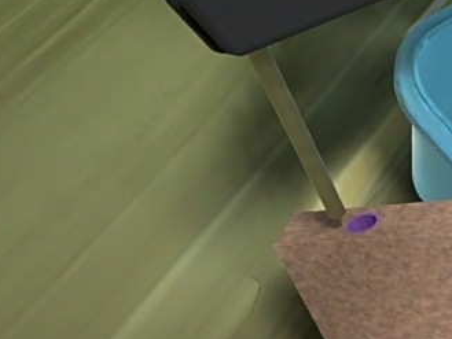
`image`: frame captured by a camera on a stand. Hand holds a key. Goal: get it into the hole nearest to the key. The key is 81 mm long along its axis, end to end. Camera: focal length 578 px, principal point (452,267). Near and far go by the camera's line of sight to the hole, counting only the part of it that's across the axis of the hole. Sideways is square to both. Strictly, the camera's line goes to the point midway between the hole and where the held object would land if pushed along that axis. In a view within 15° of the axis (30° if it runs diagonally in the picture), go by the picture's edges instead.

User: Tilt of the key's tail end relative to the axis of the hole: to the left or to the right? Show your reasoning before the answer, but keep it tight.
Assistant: Leading end at (337,214)
30 mm back along its center line: (282,103)
If it were straight, that would be at (287,101)
The difference has a component of 5.9 px to the left
At about 4.71 px/mm, that's 5.9 / 4.71 = 1.3 mm
Its tail end leans asin(1.3 / 30) = 2° that way, so its leading end points to the right
=> Left
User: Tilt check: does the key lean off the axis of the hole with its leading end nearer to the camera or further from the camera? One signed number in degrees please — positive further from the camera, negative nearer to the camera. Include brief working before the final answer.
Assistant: If it were straight, the key would be seen about 61° from end-on
It's seen about 61° from end-on
Its tail end leans 61 - 61 = 0°
=> 0
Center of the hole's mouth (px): (362,223)
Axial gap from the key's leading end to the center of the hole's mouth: 4.1 mm
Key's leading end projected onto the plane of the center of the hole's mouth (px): (343,227)
